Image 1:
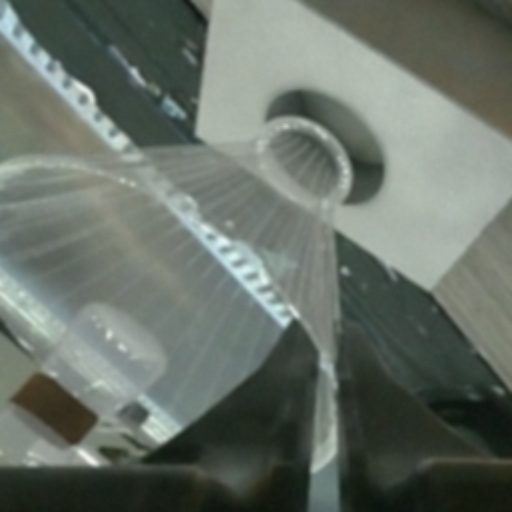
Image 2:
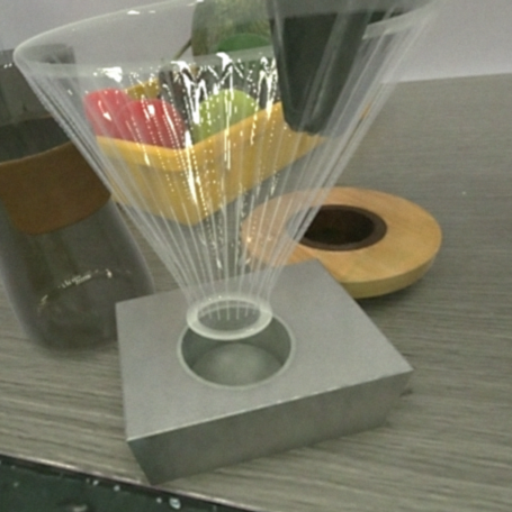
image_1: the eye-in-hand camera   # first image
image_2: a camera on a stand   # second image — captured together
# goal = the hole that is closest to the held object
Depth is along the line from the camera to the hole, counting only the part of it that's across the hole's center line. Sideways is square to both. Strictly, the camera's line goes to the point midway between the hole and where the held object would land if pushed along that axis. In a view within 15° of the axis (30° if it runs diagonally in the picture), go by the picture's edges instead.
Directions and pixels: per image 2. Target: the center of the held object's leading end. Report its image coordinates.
[228, 316]
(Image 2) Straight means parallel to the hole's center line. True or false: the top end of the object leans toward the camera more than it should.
False
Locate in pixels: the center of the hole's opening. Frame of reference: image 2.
[234, 342]
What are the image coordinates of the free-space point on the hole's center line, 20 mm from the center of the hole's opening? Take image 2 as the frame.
[233, 305]
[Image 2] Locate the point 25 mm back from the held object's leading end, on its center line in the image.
[226, 255]
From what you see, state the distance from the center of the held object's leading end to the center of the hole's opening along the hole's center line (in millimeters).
11.8
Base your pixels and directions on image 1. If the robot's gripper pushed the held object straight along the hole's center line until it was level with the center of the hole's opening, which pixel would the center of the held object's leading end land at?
[322, 142]
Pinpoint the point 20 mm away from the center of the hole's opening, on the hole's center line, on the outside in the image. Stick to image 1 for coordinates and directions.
[290, 188]
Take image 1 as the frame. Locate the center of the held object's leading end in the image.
[303, 164]
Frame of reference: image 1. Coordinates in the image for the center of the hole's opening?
[323, 151]
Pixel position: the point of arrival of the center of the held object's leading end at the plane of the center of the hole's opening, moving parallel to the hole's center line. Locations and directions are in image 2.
[230, 337]
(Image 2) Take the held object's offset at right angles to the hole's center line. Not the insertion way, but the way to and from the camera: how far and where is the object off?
2.9 mm too far from the camera
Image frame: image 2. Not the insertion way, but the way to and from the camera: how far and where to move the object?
2.9 mm closer to the camera
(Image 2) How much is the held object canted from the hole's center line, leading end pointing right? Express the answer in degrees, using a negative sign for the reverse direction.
-1
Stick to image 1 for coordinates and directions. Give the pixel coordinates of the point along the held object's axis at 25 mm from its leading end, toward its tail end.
[265, 208]
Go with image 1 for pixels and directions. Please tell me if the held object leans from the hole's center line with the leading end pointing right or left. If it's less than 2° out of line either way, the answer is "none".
none
